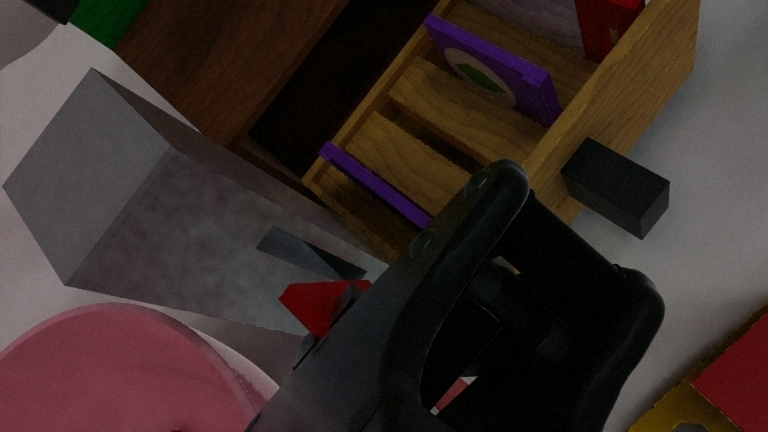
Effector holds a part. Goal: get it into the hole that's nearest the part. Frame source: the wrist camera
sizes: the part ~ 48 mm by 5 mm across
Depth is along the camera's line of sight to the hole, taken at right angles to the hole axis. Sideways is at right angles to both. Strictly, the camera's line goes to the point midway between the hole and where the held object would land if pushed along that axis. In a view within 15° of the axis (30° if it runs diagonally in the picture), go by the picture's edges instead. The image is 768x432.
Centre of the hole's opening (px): (319, 261)
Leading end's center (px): (328, 287)
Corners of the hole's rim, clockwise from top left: (272, 225), (367, 271), (354, 288), (254, 248)
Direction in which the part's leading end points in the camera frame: [-0.71, -0.62, 0.32]
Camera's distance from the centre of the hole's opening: 15.4 cm
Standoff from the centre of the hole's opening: 6.3 mm
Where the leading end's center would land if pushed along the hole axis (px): (314, 273)
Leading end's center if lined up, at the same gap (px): (333, 275)

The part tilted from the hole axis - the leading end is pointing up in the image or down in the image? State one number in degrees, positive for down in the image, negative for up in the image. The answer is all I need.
0

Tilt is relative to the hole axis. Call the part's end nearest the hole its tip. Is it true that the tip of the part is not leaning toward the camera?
No

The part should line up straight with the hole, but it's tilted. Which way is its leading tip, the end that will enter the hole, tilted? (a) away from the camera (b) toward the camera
b

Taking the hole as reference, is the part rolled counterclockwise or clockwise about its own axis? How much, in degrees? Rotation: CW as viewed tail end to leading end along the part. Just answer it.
7° counterclockwise

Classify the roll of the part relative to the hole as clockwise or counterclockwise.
Counterclockwise

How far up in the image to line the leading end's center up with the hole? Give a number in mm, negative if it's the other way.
+3.2

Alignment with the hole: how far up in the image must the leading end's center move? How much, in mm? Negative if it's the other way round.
+3.2

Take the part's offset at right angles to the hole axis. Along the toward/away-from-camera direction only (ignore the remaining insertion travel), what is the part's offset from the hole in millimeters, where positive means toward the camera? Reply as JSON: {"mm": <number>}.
{"mm": -2.7}

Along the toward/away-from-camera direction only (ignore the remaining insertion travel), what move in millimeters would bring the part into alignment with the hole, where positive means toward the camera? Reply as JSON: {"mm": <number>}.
{"mm": 2.7}
